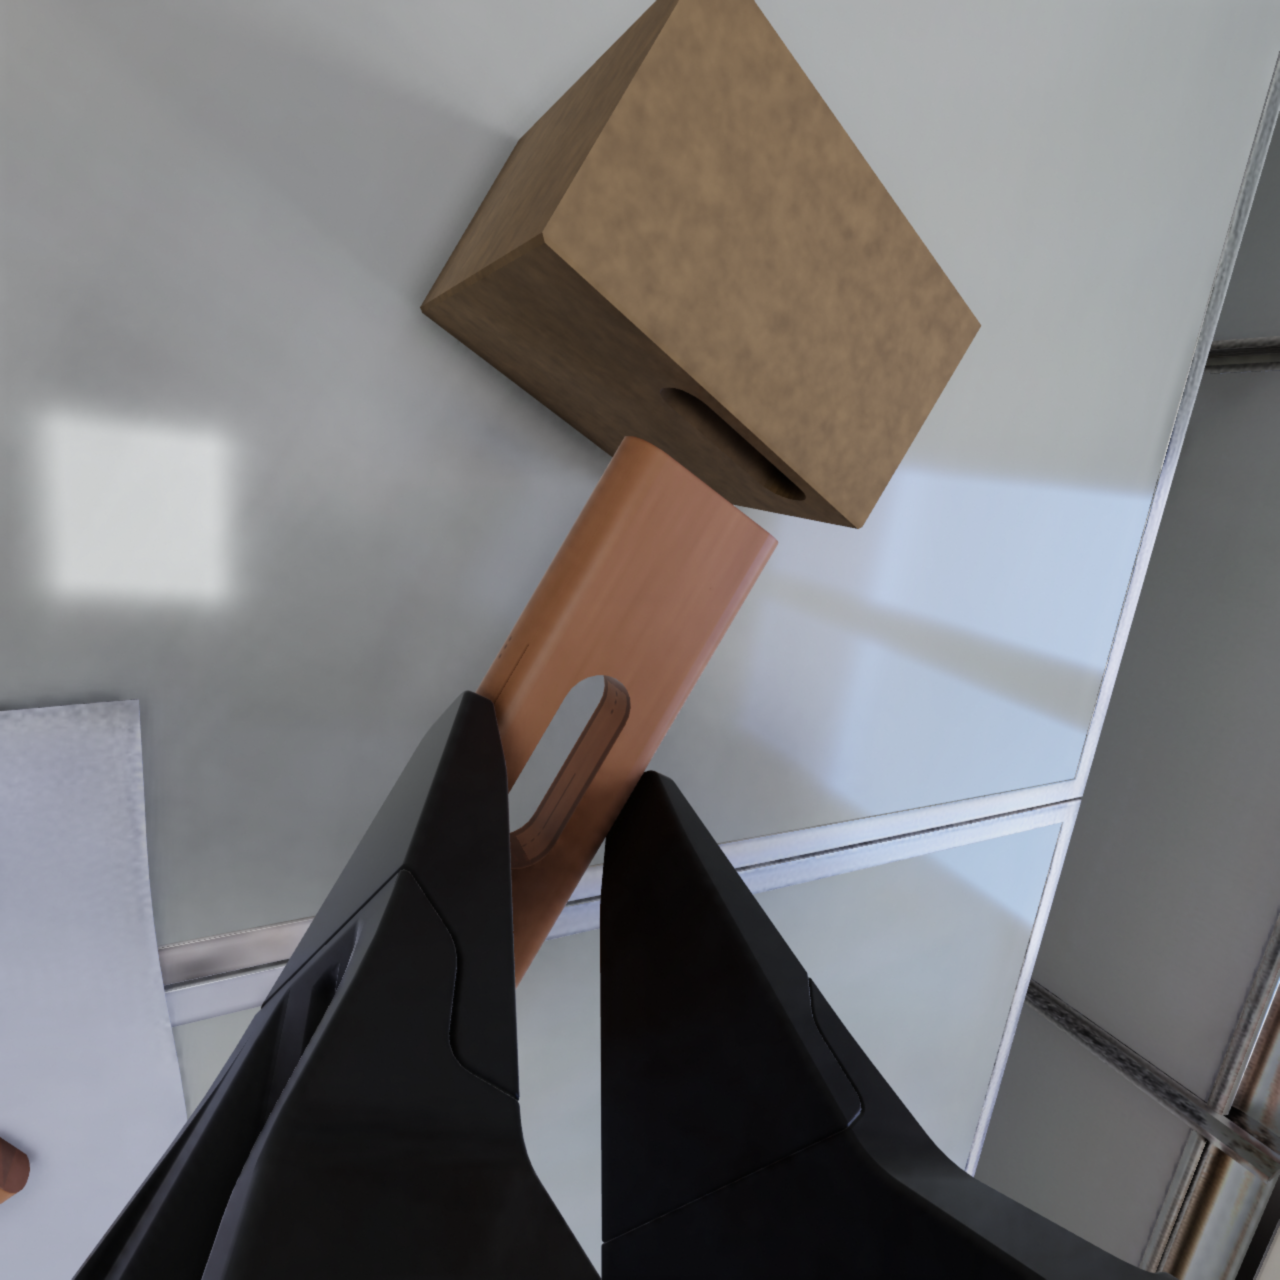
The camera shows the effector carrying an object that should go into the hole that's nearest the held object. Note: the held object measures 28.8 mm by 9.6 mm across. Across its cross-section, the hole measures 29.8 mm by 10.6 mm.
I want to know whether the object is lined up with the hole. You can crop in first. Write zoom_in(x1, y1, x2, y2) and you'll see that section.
zoom_in(220, 240, 930, 950)
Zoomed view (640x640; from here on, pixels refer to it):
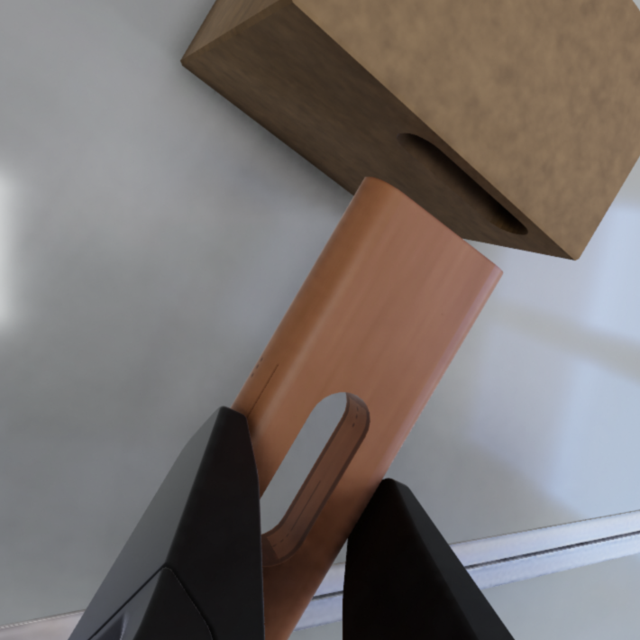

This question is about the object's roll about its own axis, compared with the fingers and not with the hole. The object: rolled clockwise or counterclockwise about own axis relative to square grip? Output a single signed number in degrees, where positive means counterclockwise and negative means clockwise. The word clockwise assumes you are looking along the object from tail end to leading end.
2

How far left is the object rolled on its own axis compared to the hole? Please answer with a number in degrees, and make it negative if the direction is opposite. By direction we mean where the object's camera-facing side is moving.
2

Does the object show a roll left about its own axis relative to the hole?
yes

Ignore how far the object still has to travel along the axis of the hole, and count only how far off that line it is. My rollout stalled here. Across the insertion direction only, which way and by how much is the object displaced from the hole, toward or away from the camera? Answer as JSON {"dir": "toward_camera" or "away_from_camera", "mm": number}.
{"dir": "toward_camera", "mm": 6.5}

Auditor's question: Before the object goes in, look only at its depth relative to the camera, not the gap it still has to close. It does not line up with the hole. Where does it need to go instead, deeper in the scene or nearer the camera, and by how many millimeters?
Deeper in the scene, 6.5 mm

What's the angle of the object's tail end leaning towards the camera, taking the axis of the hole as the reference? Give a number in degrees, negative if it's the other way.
-1

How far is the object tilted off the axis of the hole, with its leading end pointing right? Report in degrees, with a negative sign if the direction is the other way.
0

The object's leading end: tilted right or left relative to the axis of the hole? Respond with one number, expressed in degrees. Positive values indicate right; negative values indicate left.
0
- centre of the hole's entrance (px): (464, 187)
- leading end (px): (436, 228)
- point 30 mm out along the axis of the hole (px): (375, 339)
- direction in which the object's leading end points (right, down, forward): [0.51, -0.86, -0.01]
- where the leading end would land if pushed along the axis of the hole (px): (468, 175)
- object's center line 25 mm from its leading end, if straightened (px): (357, 363)
